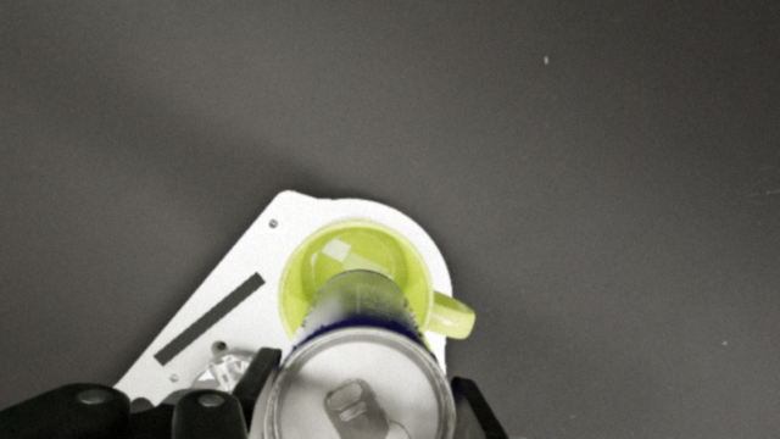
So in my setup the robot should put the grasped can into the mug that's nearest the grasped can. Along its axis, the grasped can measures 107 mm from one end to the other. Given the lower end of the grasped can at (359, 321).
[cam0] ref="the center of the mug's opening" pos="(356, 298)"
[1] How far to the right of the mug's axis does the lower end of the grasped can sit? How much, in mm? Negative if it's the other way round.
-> 0.7
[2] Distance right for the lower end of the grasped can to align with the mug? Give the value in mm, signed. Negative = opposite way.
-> -0.7
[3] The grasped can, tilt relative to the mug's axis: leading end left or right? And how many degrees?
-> 1 degree right
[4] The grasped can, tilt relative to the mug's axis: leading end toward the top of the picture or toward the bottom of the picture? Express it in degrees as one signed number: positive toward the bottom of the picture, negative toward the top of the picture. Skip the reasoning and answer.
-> 0
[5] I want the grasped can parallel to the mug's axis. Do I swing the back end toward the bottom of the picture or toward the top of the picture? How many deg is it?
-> 0 degrees
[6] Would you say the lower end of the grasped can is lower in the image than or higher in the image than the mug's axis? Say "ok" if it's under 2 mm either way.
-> lower
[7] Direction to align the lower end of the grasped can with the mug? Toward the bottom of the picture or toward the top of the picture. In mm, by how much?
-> 3.8 mm up
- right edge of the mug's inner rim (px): (428, 297)
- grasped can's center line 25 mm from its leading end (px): (359, 336)
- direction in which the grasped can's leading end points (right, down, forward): [-0.06, -0.04, 1.00]
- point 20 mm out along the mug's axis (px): (357, 306)
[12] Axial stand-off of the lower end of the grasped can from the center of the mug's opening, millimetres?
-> Can't tell exactly from nearly end-on: probably 12 to 40 mm. A side view would help.
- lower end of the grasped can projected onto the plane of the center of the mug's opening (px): (358, 305)
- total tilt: 1 degree
